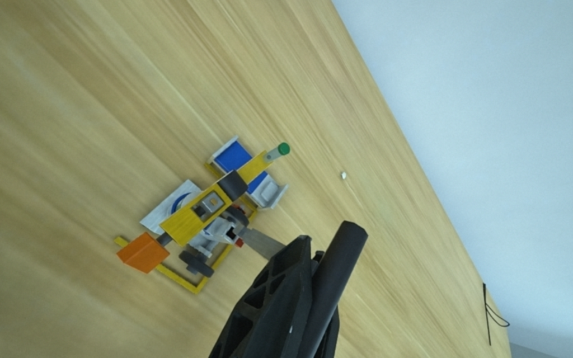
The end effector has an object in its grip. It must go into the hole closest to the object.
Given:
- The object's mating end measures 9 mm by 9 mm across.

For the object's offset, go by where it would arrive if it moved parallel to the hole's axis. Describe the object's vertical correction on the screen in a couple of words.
Move it down
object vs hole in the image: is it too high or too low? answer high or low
high
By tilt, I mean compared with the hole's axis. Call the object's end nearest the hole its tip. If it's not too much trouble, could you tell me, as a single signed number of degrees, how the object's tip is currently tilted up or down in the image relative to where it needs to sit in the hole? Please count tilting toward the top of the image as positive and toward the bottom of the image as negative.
+13°
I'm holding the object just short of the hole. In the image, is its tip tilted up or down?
Up
